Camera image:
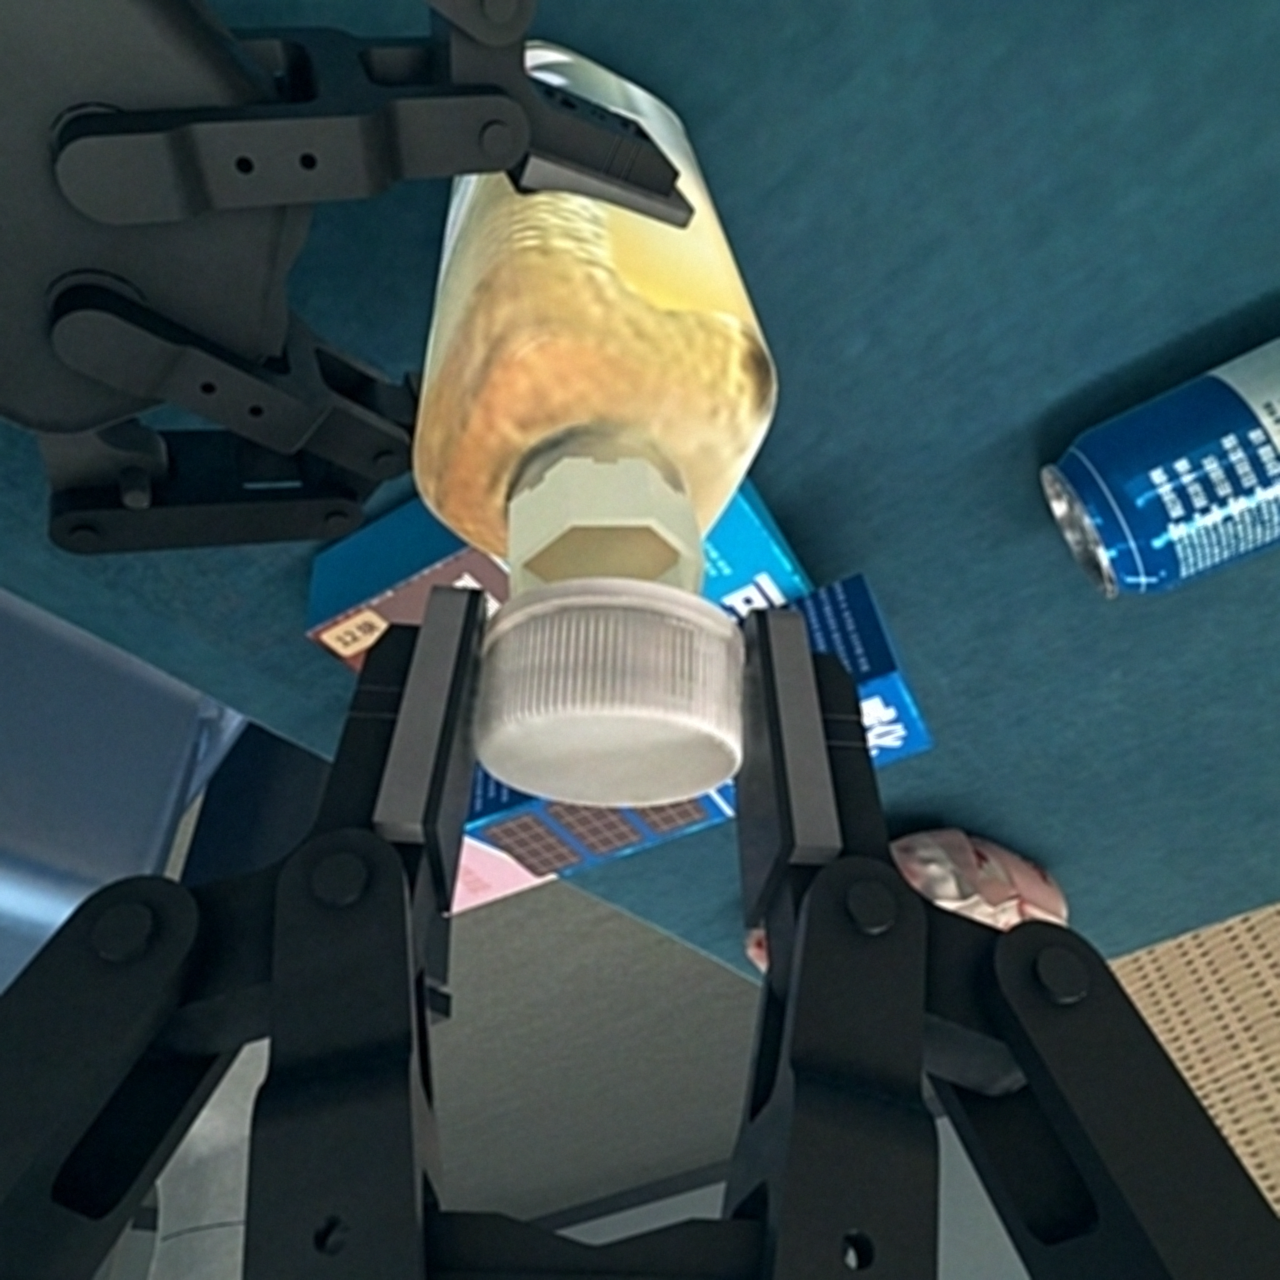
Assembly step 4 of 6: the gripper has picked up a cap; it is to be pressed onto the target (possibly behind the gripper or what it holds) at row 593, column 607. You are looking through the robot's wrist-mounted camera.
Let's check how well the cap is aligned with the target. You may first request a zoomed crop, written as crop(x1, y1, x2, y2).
crop(320, 400, 720, 800)
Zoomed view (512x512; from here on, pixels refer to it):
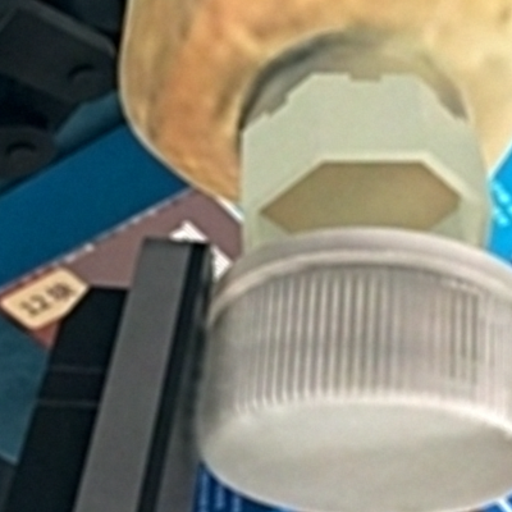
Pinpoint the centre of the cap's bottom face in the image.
[375, 316]
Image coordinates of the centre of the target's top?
[368, 248]
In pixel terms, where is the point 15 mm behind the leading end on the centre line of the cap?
[370, 442]
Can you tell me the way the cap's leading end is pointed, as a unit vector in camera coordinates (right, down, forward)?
[0.02, -0.87, 0.49]
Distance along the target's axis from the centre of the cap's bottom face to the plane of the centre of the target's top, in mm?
11.5 mm
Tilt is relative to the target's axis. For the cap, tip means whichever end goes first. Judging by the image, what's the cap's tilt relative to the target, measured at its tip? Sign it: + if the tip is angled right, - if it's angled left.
7°
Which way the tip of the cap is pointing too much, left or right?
It points too much to the right.
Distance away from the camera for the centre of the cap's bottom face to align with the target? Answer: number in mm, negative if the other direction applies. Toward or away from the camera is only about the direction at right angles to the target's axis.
0.3
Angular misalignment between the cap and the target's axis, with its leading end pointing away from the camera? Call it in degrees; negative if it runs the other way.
-14
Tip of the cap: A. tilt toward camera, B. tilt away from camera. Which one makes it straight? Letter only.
B
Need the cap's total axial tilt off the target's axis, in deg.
16°
